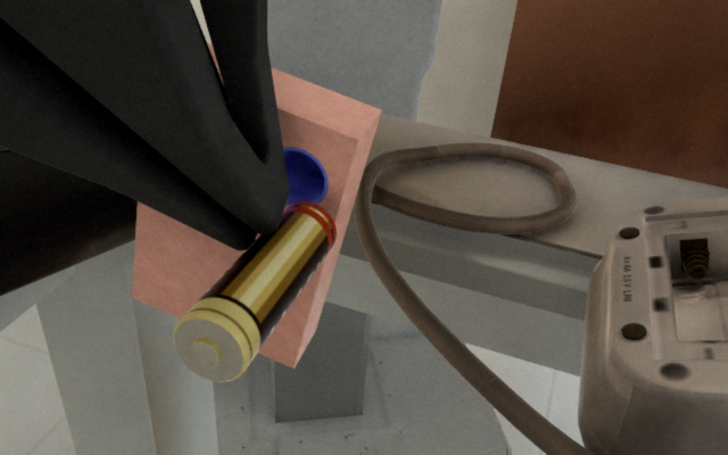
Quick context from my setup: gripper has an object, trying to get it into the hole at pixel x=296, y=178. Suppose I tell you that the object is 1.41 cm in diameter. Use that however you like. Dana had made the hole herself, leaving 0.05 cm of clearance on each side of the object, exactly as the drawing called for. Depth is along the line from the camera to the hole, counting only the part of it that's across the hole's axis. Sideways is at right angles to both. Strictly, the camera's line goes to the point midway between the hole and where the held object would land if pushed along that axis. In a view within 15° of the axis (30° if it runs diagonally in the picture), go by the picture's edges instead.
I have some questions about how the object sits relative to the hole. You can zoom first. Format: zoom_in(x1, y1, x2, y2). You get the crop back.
zoom_in(220, 100, 500, 380)
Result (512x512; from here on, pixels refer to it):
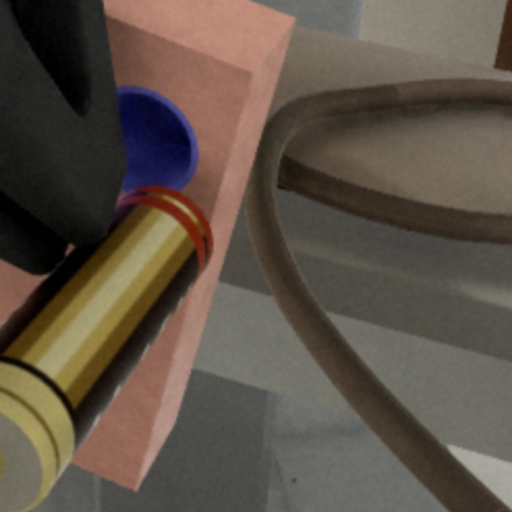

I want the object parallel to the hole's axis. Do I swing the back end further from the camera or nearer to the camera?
further

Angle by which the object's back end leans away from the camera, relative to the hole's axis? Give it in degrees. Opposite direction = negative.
-5
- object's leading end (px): (163, 233)
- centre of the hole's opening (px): (139, 143)
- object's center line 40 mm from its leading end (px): (22, 406)
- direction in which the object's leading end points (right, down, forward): [0.28, -0.43, 0.86]
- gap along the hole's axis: 13.2 mm
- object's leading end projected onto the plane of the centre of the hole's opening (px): (198, 184)
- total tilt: 5°
